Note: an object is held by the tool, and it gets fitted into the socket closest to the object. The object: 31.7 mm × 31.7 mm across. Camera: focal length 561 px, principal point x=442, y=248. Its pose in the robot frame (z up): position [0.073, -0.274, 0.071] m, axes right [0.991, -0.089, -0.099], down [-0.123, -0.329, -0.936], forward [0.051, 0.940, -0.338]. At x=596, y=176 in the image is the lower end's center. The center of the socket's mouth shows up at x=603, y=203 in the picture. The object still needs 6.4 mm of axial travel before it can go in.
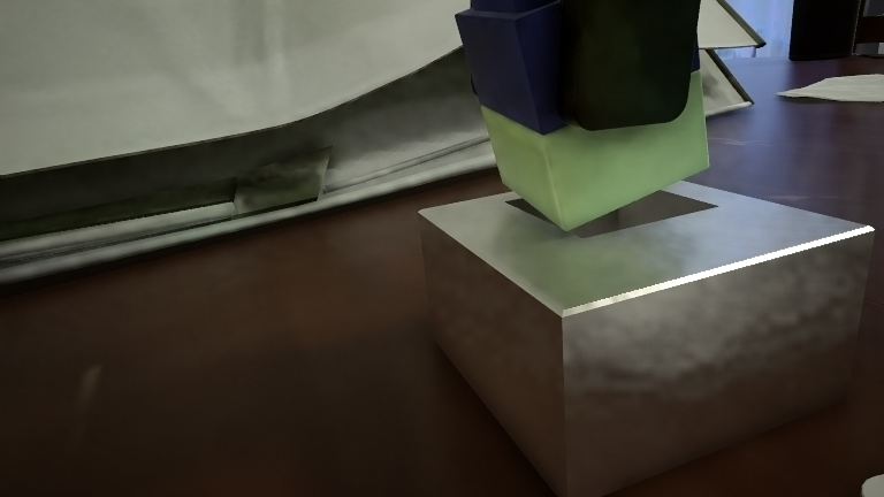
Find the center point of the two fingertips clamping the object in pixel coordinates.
x=560, y=110

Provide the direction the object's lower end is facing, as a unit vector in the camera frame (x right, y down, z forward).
[0.31, 0.83, 0.47]

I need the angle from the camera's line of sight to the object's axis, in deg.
65

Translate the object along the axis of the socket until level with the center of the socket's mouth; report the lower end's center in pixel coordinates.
x=596, y=205

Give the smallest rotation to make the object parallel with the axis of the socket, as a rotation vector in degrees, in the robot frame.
[-8, 13, 0]

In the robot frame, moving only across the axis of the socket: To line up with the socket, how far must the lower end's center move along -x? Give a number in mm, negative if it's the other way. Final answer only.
-1.8

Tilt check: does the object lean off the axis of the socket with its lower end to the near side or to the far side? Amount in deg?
12° to the far side

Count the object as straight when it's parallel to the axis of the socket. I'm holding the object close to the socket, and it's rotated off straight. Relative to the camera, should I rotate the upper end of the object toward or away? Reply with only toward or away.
away

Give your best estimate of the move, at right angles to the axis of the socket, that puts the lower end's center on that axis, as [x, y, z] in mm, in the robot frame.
[1.8, 0.4, 0.0]

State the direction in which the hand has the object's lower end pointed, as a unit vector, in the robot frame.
[0.22, 0.14, -0.96]

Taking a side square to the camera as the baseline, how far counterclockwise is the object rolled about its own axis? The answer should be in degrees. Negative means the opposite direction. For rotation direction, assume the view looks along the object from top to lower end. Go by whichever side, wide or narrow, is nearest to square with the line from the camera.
26

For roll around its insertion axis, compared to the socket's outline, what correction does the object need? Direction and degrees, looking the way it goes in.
Counterclockwise 5°

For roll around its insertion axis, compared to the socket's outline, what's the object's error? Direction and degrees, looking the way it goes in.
Clockwise 5°

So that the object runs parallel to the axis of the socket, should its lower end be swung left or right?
Left

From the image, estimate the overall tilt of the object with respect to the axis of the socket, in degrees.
15
